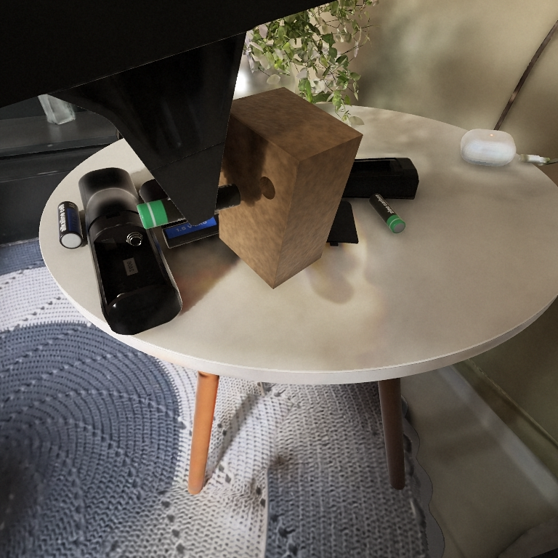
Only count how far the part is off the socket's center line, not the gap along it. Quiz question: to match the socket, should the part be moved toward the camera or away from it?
Toward it
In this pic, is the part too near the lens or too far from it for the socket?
Too far
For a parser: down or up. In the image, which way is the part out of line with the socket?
up
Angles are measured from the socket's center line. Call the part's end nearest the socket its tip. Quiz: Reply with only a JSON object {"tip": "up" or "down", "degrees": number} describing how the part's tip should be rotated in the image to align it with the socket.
{"tip": "up", "degrees": 9}
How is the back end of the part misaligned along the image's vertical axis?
Tilted up
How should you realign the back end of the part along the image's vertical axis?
Tilt it down
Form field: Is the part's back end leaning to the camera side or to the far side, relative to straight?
The back end leans 12° to the far side.
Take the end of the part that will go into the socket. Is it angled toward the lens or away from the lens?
Toward the lens
